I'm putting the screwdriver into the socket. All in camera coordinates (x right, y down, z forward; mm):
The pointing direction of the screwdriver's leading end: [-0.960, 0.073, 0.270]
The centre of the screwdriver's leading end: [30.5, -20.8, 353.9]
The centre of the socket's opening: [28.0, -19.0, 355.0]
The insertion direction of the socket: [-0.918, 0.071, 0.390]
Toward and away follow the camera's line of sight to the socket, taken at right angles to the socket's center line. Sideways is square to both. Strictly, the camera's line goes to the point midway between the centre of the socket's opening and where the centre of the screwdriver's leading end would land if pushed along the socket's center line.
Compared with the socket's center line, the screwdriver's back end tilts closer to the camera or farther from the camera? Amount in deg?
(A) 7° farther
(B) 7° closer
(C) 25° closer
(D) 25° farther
A
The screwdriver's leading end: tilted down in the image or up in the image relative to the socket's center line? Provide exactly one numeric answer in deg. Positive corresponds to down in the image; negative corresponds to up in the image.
0
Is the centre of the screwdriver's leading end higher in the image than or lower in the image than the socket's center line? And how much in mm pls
Higher, 1.6 mm
